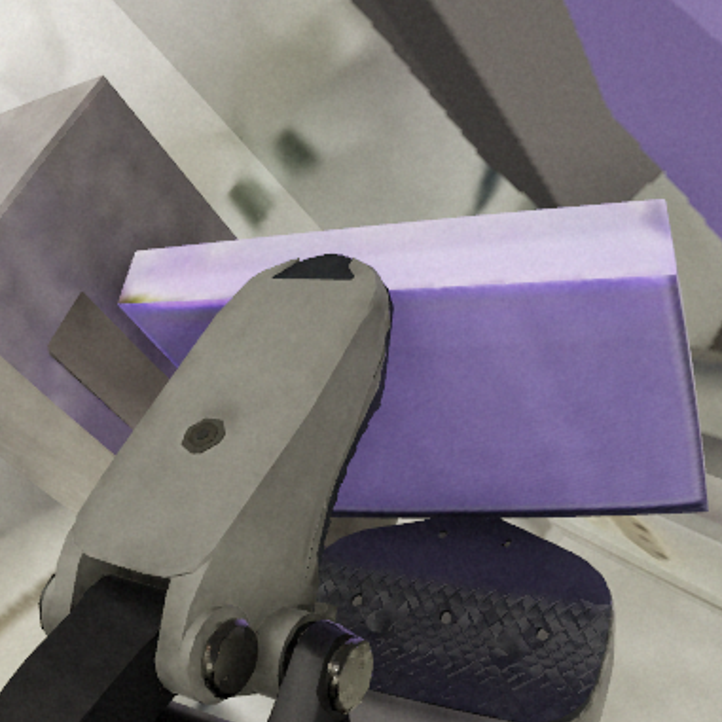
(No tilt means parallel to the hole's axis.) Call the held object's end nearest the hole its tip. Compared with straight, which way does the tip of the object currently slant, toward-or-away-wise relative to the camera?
Toward the camera

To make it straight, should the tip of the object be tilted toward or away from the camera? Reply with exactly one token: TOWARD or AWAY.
AWAY

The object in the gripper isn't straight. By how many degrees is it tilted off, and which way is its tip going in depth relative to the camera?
12.0°, tip toward the camera

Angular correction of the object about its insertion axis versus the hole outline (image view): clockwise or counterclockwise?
clockwise

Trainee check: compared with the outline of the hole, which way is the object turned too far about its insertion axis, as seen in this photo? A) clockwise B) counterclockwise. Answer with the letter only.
B

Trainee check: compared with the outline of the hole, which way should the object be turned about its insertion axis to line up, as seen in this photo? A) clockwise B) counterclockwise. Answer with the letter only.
A

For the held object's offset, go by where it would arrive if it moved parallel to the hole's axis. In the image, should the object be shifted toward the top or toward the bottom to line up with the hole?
Toward the bottom

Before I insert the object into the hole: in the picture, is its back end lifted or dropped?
Lifted

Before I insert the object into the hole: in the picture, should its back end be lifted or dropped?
Dropped

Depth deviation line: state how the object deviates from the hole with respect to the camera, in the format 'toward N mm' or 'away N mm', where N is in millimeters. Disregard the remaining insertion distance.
away 1.6 mm

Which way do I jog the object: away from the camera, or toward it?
toward

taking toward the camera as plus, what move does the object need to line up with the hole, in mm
+1.6 mm
